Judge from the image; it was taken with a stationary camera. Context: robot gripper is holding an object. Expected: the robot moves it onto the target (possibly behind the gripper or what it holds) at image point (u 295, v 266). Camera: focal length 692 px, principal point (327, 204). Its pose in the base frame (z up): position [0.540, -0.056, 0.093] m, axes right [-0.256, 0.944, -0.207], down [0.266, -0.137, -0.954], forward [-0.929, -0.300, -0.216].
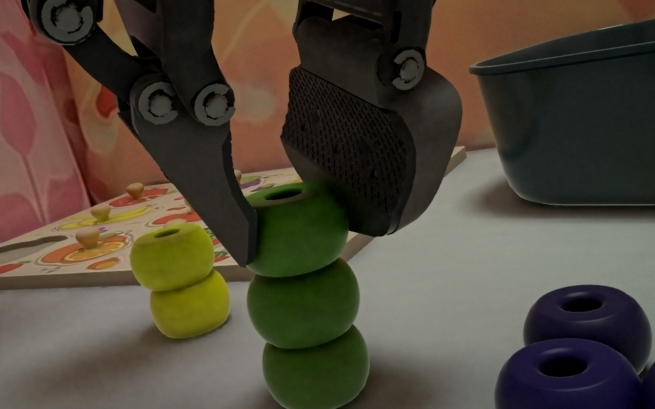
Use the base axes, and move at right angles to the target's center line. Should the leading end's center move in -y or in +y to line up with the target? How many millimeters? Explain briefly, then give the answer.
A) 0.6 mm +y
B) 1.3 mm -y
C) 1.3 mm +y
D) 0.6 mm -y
Move right ≈ -0.6 mm, along [-0.37, 0.93, 0.00]
Move away from the camera ≈ 2.0 mm, along [-0.93, -0.37, 0.00]
y: -0.6 × 0.93 + 2.0 × -0.37 = -1.3 mm
Final answer: B
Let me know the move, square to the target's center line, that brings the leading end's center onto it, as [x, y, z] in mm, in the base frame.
[-1.6, -1.3, 0.0]
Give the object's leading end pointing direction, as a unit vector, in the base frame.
[-0.02, -0.04, -1.00]
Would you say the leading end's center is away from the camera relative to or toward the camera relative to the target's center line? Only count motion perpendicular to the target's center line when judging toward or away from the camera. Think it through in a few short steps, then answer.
Leading end at (297, 260), target at (295, 266)
Gap along the axis ≈ 1.9 mm
Pushed straight on, it lands at (298, 267)
Its miss has a component of 2.2 px toward the camera
Scale that way ≈ 1.08 px/mm
Offset = 2.2 / 1.08 = 2.0 mm
Final answer: toward
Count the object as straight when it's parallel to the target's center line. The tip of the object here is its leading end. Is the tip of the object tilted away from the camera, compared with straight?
Yes
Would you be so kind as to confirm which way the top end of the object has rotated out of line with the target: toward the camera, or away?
Toward
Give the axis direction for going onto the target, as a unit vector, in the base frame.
[0.00, 0.00, -1.00]
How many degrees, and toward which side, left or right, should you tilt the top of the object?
2 degrees, left
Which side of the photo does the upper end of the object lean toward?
The right.
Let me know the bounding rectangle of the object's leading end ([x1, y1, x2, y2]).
[249, 244, 344, 279]
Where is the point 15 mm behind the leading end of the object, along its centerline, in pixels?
(286, 207)
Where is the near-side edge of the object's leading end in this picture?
(300, 276)
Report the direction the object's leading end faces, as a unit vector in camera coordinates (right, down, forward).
[0.18, 0.95, 0.25]
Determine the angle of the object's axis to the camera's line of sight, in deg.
72°
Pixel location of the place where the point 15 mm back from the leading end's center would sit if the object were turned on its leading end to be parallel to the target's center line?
(284, 207)
